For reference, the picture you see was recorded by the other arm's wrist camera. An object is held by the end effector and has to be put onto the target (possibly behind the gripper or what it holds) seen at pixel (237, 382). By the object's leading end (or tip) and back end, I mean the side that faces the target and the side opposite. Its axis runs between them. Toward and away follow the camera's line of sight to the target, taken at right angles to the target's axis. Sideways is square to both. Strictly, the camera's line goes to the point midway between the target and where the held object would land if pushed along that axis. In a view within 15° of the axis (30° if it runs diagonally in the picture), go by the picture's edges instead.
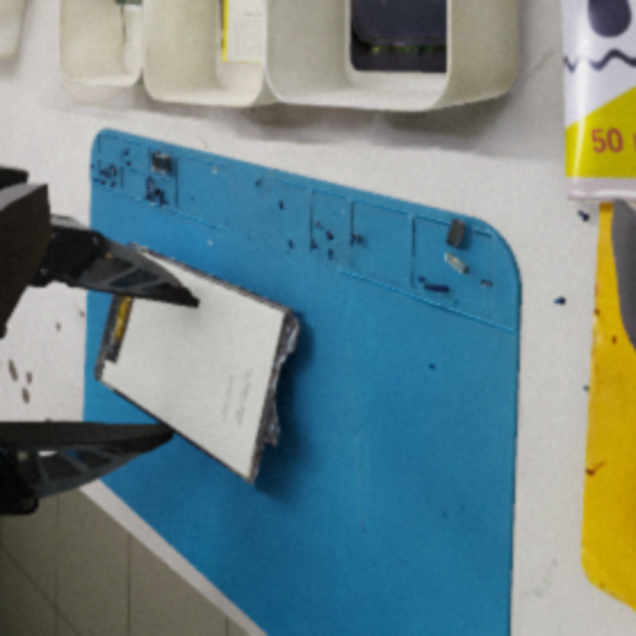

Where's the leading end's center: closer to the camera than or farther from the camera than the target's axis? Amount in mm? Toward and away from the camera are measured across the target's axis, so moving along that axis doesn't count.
Farther, 18.0 mm
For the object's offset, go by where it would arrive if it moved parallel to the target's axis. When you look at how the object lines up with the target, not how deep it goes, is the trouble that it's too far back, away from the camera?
Yes
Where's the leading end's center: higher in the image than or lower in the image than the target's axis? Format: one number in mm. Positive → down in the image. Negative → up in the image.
-23.0
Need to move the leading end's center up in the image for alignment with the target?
No
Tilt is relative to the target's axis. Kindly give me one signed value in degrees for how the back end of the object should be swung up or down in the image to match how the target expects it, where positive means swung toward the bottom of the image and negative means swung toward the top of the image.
+13°
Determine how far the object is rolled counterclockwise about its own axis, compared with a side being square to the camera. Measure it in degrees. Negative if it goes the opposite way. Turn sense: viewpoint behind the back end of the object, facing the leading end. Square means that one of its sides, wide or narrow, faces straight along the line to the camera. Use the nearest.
-14
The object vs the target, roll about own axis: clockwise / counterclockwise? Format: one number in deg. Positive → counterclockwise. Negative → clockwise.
1
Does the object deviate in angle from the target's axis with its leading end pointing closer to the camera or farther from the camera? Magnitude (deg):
Farther, 8 degrees
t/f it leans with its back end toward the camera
true
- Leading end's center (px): [178, 344]
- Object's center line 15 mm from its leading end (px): [151, 342]
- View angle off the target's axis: 57 degrees
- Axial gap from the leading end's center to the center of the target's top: 15.6 mm
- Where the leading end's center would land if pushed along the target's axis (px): [206, 337]
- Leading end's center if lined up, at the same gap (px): [208, 391]
